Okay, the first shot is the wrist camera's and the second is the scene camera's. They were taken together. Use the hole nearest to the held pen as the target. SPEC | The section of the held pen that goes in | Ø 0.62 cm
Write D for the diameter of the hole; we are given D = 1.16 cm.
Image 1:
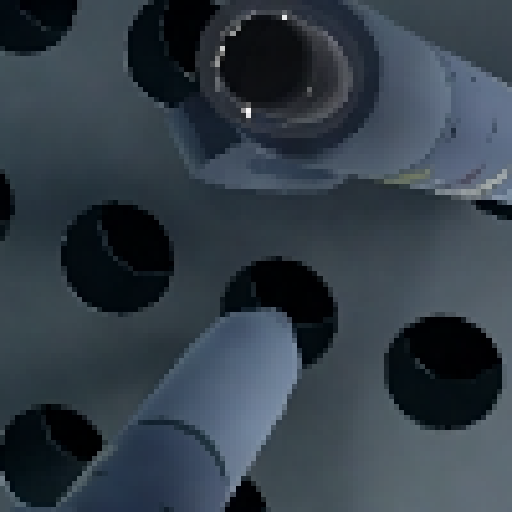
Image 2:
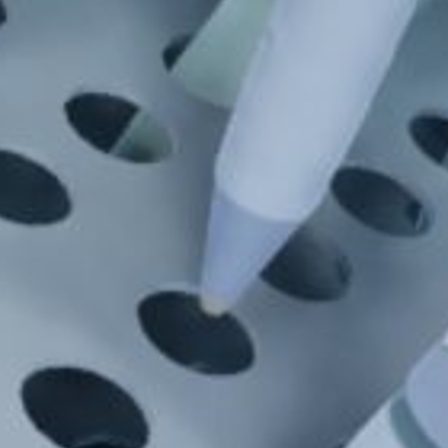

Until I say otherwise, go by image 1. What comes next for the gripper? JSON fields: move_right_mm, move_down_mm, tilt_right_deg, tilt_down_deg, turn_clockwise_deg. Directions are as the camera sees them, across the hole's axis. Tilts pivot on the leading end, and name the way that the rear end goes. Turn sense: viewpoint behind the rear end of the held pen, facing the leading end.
{"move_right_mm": -0.3, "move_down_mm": 0.2, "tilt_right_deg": 3, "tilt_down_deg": -2, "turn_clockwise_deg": 0}
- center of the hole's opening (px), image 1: (278, 316)
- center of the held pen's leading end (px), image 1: (277, 320)
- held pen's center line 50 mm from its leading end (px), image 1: (165, 478)
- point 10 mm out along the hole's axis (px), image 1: (264, 339)
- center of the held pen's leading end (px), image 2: (212, 307)
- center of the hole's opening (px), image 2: (198, 328)
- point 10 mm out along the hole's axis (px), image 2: (238, 247)
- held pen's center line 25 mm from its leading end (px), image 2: (313, 77)
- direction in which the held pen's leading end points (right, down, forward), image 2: [-0.35, 0.77, 0.53]
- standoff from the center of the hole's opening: 3.1 mm
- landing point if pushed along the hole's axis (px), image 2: (199, 332)
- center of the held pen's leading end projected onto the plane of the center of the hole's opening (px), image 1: (281, 313)
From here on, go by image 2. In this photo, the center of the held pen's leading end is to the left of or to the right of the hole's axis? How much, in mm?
right, 0.2 mm
